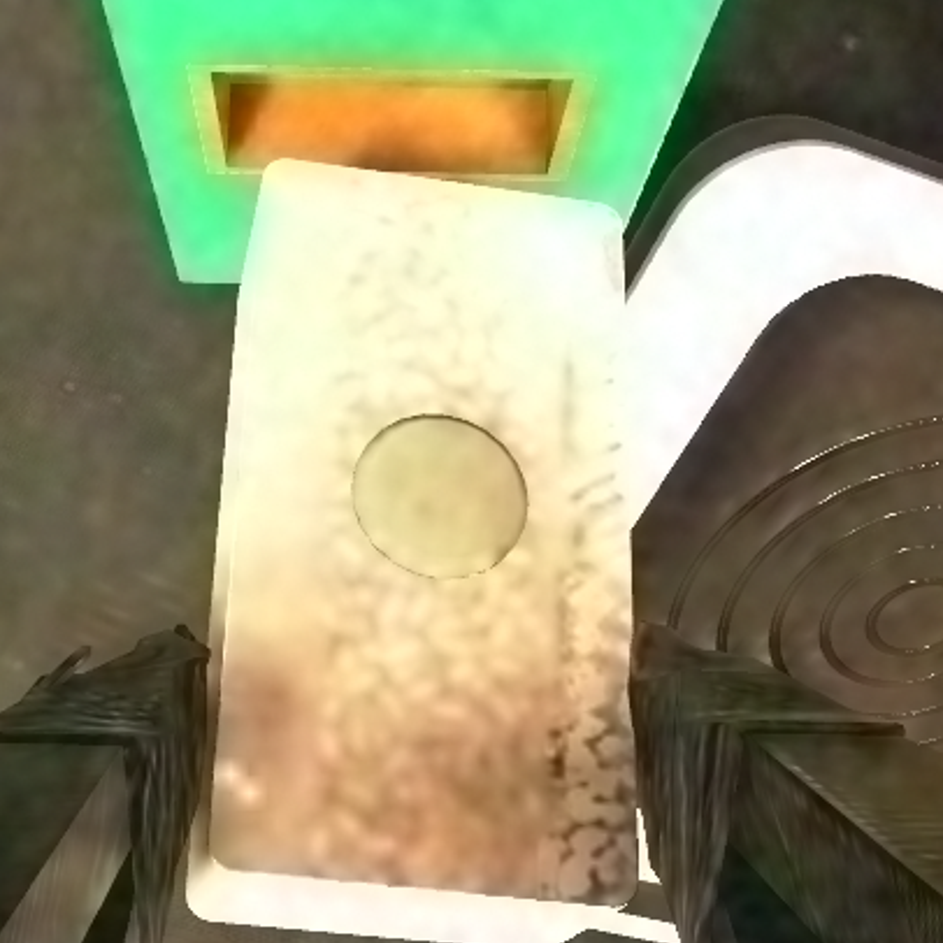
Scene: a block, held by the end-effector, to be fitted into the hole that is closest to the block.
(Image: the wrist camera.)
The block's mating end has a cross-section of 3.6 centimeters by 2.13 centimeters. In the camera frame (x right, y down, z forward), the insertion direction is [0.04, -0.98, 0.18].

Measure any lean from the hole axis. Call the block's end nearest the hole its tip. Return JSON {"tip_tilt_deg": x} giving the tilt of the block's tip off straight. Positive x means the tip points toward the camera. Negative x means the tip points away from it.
{"tip_tilt_deg": -12}
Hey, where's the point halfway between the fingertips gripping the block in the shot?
x=410, y=659
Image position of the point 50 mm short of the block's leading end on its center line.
x=405, y=694
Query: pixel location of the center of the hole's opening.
x=388, y=126
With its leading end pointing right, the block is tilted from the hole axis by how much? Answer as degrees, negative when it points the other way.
1
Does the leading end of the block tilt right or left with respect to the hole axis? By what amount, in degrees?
Right, 1°
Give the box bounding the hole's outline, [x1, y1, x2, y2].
[210, 71, 574, 175]
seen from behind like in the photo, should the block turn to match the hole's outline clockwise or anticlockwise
anticlockwise
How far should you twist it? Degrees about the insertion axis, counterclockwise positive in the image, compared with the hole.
+10
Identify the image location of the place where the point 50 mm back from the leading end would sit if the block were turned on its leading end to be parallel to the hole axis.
x=410, y=719
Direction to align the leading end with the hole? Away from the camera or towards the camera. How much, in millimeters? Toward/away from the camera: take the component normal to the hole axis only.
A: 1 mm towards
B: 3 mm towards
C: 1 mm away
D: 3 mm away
D
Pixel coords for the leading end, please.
x=423, y=241
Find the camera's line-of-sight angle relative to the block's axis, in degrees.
55°
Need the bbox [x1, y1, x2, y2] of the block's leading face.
[243, 152, 620, 318]
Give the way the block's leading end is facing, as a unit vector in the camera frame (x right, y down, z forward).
[0.06, -0.92, 0.39]
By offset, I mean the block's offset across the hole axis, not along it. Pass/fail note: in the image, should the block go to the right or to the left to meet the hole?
To the left
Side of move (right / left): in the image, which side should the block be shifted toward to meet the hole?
Left
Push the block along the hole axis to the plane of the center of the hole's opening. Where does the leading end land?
x=426, y=113
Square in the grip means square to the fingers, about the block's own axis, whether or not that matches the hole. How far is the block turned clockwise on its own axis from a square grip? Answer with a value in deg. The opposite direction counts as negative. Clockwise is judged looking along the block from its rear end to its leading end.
9
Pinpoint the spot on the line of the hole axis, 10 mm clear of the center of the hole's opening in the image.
x=385, y=213
